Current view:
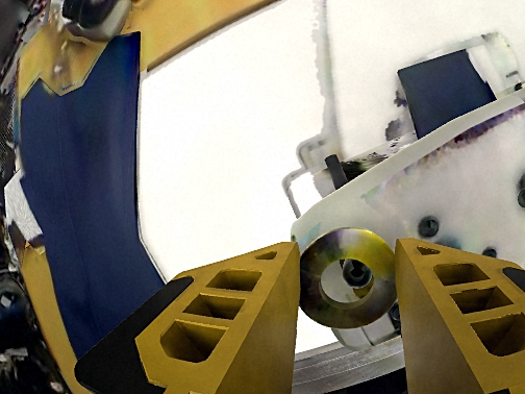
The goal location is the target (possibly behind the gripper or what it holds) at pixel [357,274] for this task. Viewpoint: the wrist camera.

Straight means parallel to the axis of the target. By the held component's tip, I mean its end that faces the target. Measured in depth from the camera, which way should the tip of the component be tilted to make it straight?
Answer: Away from the camera

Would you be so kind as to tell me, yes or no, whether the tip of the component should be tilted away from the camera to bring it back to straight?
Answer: Yes

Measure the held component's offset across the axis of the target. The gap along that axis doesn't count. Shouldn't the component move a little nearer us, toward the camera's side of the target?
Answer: No

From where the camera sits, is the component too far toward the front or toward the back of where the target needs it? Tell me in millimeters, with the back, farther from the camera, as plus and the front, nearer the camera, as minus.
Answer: -1.8 mm

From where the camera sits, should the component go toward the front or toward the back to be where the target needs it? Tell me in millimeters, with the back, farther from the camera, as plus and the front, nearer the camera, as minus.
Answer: +1.8 mm

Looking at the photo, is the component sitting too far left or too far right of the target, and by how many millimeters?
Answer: Too far left, 4.1 mm

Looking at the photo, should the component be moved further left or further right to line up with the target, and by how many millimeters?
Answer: Further right, 4.1 mm
